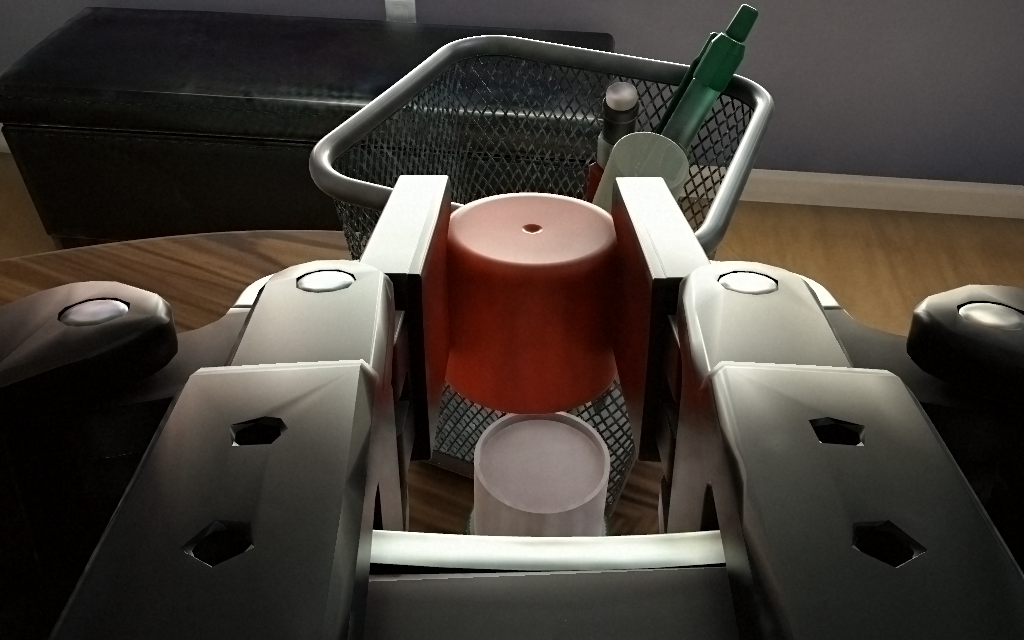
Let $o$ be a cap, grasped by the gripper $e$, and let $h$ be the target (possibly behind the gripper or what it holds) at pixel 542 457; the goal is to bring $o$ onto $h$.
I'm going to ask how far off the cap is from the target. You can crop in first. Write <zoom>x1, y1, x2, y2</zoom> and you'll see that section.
<zoom>300, 170, 770, 640</zoom>
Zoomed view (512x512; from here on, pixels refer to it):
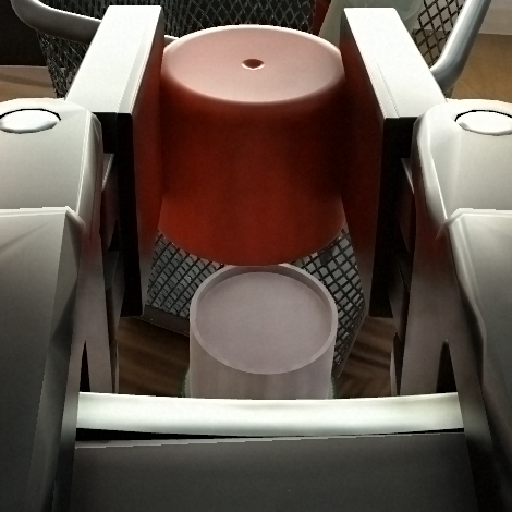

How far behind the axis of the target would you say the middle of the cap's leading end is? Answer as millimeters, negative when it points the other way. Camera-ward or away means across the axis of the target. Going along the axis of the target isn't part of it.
-3.8

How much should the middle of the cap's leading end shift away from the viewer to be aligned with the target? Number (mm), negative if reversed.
3.8

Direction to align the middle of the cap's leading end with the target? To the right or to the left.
right

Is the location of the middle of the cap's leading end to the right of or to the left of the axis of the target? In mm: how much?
left, 2.9 mm

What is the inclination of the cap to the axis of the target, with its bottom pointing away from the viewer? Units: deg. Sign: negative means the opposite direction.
-8

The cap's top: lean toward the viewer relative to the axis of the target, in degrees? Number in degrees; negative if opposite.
-8
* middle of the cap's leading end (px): [249, 207]
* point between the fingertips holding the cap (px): [252, 82]
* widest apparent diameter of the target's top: 149 px
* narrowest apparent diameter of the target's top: 114 px
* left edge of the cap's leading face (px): [152, 203]
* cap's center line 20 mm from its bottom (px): [252, 74]
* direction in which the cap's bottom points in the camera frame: [-0.01, 0.85, 0.53]
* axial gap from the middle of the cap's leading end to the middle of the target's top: 25.8 mm
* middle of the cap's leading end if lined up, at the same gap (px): [271, 190]
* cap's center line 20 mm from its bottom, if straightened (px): [254, 86]
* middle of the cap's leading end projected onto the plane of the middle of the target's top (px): [243, 331]
